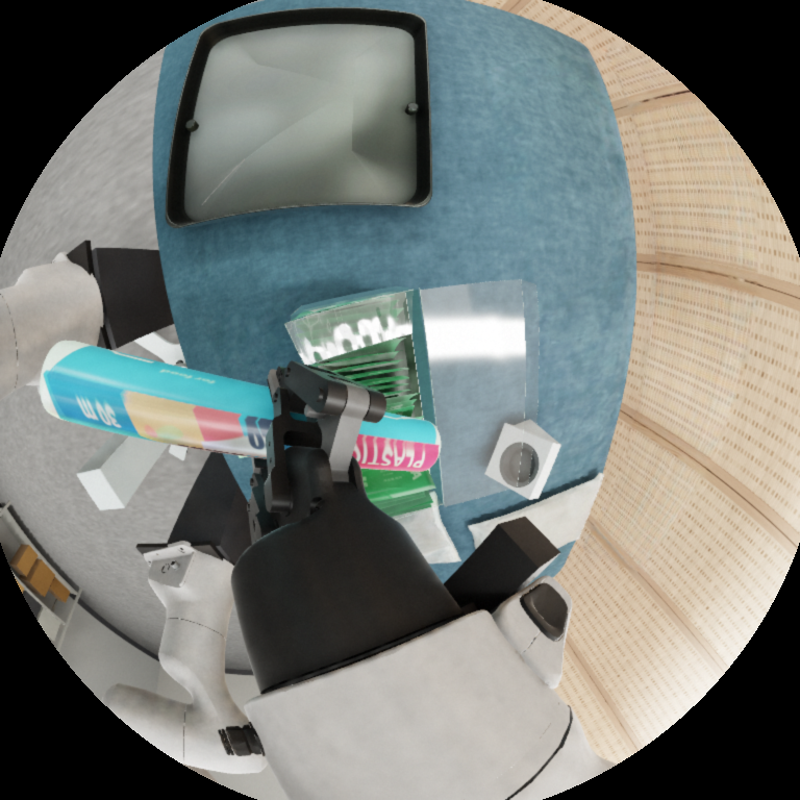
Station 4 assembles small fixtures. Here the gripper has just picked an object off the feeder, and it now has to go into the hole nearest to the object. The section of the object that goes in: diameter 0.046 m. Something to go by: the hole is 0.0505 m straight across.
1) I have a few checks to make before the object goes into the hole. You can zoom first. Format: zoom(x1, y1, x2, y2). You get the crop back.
zoom(300, 350, 590, 640)
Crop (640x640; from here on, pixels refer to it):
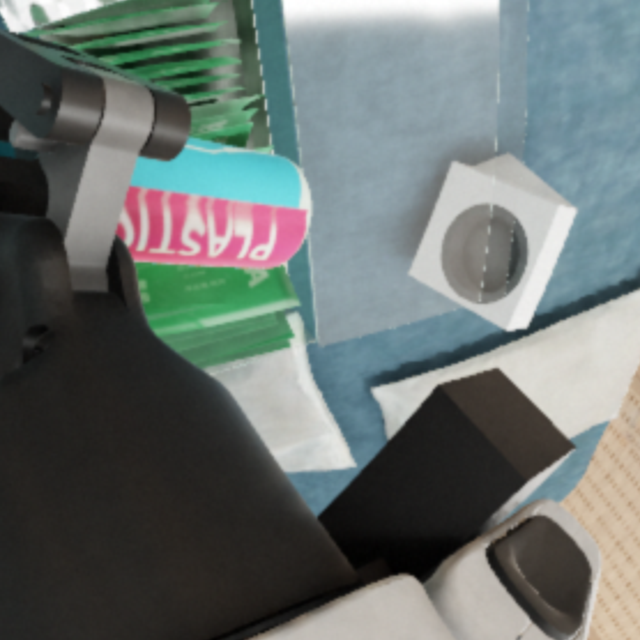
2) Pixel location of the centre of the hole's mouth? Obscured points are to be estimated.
(483, 253)
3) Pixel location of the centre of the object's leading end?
(272, 212)
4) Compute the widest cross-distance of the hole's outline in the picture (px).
82
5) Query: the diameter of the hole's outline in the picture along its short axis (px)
70
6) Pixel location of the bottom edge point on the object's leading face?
(266, 266)
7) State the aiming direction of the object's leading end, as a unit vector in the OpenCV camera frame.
[0.77, 0.19, 0.61]
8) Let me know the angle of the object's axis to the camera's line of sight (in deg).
46
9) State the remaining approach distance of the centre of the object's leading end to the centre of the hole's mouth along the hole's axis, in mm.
Unclear at this size: about 174 to 216 mm. A closer look would help.
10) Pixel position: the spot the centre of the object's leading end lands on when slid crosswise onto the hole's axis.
(270, 235)
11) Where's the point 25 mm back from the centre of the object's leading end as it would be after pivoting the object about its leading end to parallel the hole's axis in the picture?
(225, 205)
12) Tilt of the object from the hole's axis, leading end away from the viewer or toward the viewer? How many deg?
0°
